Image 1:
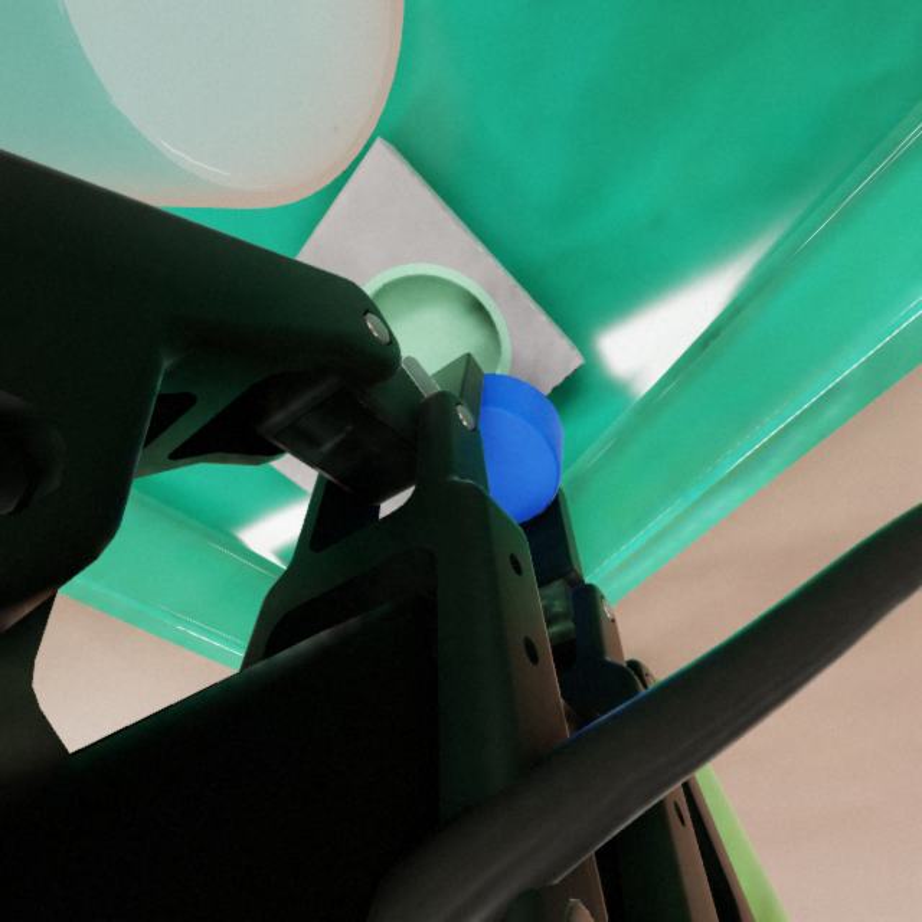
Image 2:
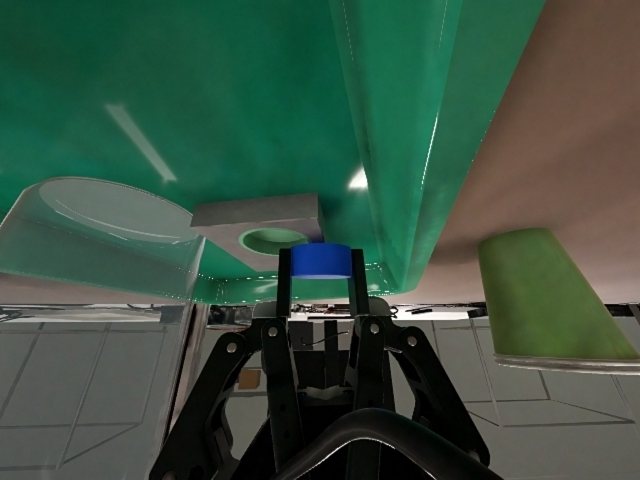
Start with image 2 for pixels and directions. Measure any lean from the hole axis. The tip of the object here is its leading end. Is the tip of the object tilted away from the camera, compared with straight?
No
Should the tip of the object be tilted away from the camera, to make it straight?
Yes
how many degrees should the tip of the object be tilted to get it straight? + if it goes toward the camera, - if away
-10°
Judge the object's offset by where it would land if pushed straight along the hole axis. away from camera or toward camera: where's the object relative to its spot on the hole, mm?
toward camera, 5.2 mm
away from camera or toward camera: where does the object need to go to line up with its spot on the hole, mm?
away from camera, 5.2 mm
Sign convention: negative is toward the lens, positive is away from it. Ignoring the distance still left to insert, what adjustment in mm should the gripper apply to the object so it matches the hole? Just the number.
5.2
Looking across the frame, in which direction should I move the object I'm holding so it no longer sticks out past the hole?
To the left.
